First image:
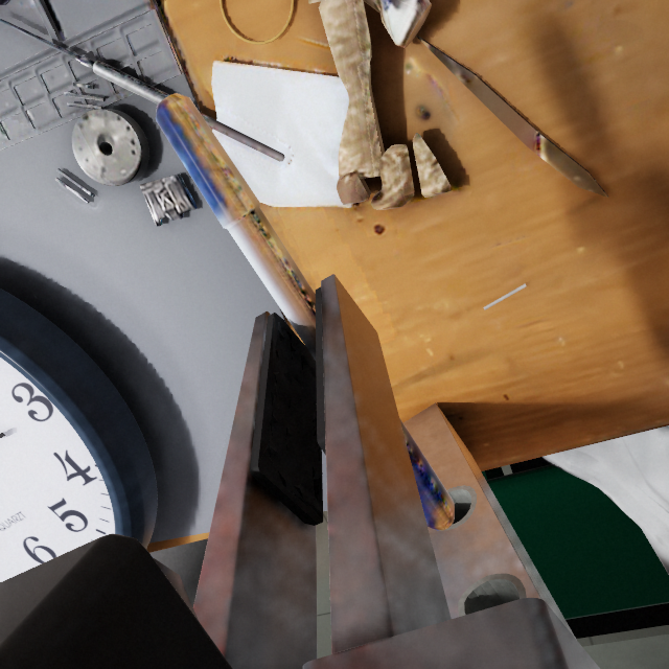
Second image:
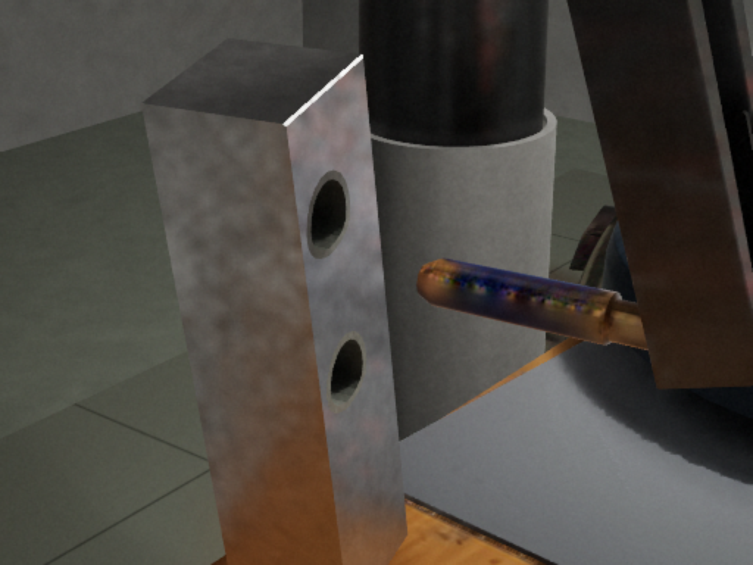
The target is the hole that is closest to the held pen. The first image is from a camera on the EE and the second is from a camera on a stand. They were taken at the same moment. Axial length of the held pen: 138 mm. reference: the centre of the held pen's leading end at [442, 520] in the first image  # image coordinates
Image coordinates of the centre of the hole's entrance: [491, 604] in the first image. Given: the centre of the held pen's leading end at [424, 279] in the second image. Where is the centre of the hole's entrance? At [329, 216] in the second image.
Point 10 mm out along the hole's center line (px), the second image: [366, 223]
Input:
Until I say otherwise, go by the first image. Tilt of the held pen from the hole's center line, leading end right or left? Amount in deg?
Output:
Left, 3 deg
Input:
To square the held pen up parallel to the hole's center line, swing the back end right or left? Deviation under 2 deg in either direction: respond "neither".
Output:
Left
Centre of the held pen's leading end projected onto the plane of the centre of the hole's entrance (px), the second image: [332, 262]
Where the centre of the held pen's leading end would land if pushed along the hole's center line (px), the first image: [481, 571]
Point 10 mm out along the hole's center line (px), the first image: [474, 582]
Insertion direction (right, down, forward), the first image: [0.57, 0.78, 0.27]
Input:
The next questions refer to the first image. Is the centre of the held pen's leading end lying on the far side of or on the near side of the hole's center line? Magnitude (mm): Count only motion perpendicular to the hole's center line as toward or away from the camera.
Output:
Far side, 12 mm
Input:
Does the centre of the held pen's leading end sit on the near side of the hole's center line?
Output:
No
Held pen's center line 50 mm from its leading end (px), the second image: [627, 324]
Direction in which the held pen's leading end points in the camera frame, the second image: [-0.87, -0.20, 0.45]
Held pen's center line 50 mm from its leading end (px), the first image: [360, 395]
